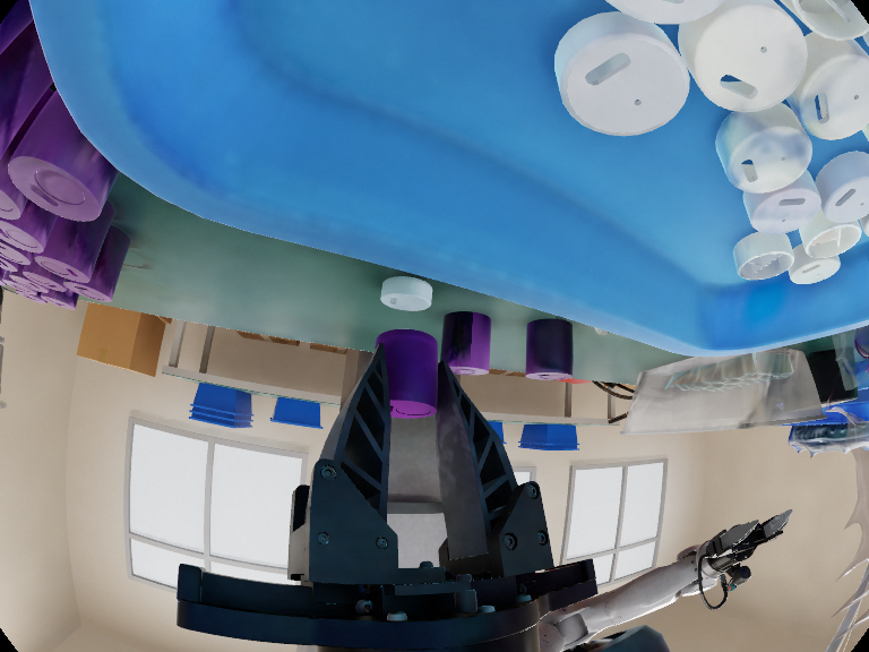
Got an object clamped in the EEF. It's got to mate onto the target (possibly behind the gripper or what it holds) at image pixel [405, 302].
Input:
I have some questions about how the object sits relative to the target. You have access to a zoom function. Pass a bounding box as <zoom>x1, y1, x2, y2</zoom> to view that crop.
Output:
<zoom>300, 260, 480, 440</zoom>
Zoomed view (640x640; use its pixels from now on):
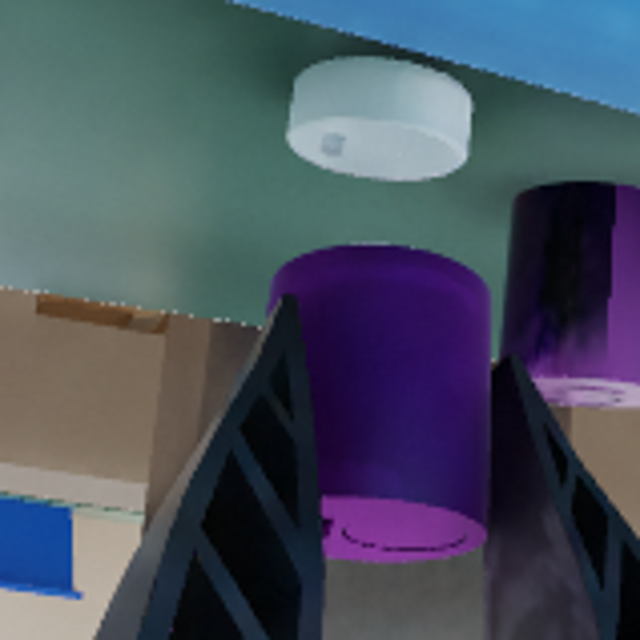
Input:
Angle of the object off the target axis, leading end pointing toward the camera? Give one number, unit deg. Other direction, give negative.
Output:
-13
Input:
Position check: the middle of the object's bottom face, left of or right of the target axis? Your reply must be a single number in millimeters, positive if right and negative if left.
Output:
2.4
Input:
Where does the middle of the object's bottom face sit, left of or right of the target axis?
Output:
Right
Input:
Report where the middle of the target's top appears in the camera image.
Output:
(376,151)
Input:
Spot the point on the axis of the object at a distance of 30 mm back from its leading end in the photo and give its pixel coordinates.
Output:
(367,532)
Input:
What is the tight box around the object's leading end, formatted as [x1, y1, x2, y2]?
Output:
[270, 242, 491, 340]
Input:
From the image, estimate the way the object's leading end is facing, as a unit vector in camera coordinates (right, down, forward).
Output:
[0.02, -0.88, 0.48]
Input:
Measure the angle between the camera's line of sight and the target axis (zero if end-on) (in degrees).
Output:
71 deg
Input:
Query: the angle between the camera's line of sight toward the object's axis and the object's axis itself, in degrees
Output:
64 deg
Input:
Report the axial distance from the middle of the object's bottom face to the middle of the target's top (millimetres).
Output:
18.4 mm
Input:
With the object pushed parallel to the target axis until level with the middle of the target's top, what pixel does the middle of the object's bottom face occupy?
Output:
(395,153)
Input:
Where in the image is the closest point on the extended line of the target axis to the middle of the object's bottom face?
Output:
(360,293)
